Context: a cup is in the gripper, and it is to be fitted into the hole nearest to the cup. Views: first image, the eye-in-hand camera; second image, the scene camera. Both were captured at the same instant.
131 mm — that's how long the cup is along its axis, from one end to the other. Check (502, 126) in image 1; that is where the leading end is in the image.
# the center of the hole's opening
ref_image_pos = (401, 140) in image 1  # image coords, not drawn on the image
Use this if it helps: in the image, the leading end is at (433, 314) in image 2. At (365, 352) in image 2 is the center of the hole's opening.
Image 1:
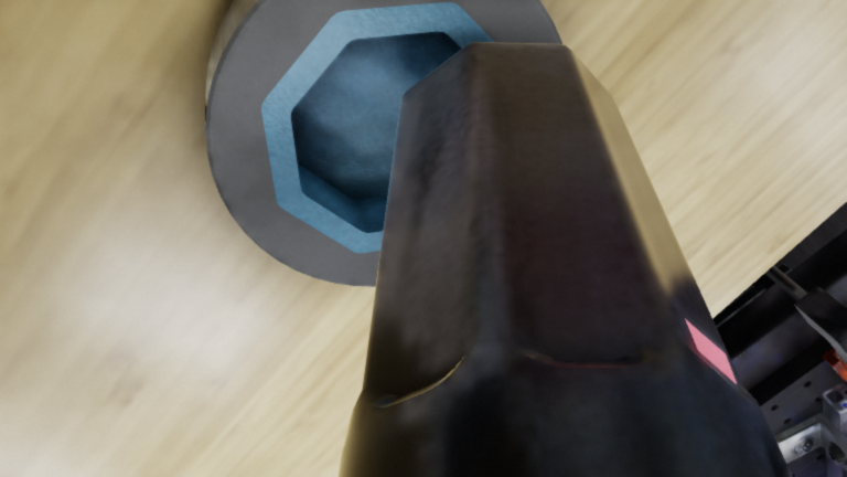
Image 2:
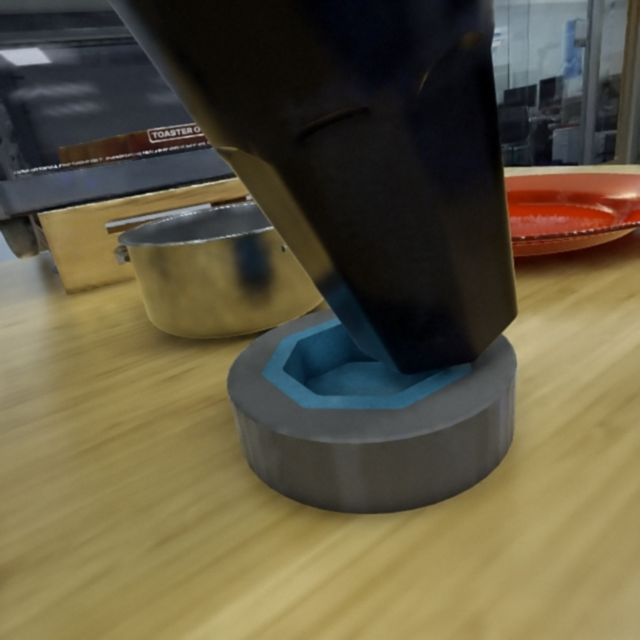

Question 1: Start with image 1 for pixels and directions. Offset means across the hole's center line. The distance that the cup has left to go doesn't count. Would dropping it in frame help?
Yes
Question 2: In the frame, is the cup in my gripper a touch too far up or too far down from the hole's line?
up
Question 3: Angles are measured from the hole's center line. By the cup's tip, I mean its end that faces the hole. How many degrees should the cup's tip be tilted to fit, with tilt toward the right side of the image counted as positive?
-14°
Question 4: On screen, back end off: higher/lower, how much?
Lower, 19°
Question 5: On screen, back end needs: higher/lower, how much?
Higher, 19°
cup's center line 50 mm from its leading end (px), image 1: (526, 301)
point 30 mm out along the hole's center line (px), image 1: (434, 198)
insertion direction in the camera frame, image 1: [-0.27, -0.55, 0.79]
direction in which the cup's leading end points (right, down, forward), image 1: [-0.02, -0.80, 0.60]
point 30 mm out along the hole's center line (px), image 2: (356, 268)
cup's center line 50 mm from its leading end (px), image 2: (382, 181)
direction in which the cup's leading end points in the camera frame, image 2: [0.41, 0.70, 0.58]
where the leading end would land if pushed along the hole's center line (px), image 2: (434, 343)
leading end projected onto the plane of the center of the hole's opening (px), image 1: (487, 109)
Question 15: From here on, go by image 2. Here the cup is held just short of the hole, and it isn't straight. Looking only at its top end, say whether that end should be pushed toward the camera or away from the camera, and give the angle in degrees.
Away from the camera, 18°
